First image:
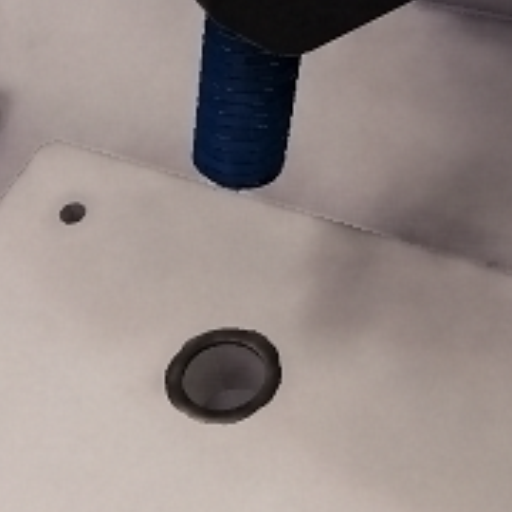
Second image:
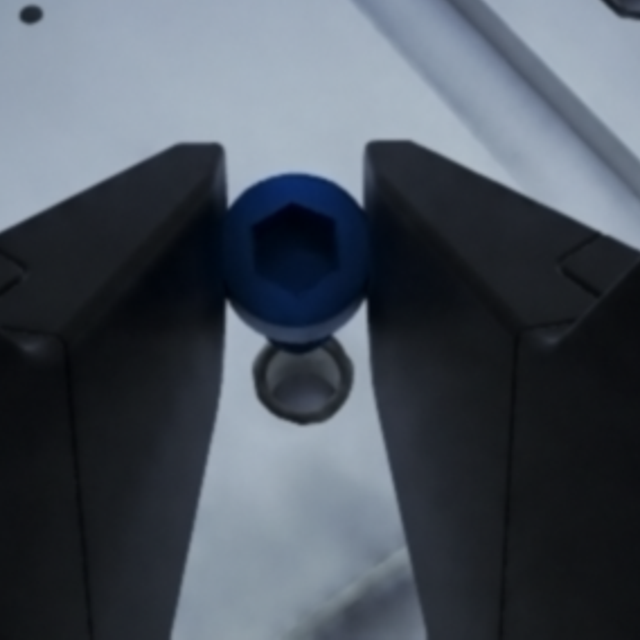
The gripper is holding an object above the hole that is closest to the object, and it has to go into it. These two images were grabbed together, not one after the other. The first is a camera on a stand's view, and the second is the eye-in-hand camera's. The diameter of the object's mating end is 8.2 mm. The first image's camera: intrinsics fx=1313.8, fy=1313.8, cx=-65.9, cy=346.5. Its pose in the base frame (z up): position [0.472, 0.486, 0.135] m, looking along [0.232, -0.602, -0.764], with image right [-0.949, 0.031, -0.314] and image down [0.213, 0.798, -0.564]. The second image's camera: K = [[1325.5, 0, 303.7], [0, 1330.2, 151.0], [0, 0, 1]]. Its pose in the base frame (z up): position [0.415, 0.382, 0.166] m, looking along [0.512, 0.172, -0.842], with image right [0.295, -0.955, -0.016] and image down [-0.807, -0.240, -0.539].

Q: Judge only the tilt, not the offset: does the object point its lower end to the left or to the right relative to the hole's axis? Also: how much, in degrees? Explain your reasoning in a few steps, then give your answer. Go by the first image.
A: Lower end at (237, 162)
10 mm back along its center line: (248, 71)
If it were straight, that would be at (221, 82)
The difference has a component of 29.7 px to the right
At about 12.19 px/mm, that's 29.7 / 12.19 = 2.4 mm
Its top leans asin(2.4 / 10) = 14° that way, so its lower end points to the left
So: Left, 14 deg

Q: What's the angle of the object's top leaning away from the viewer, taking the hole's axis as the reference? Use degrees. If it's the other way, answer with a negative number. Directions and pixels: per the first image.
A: 5

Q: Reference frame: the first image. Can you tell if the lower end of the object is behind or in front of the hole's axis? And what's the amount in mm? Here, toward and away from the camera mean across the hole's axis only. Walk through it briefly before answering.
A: The first image: lower end at (237, 162), hole at (223, 375)
The second image: lower end at (297, 313), hole at (302, 374)
Let g be the gap along the axis, d the offset away from the first image's camera, and s the offset to the right in the first image
s ≈ 6.0 mm
In the first image it looks 18.4 mm out along the axis: 0.57 g + 0.82 d - 0.03 s = 18.4
In the second image it looks -0.3 mm across the axis (right is positive): 0.95 d - 0.32 s = -0.3
Solving: g = 30.1 mm, d = 1.7 mm
So: Behind, 1.7 mm
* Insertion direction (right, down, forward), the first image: [0.31, 0.56, 0.76]
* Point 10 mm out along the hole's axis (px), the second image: (301, 340)
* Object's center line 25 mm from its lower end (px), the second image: (295, 255)
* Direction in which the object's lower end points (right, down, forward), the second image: [0.00, 0.30, 0.95]
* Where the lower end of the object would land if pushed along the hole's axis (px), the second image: (302, 424)
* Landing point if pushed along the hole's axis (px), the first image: (276, 349)
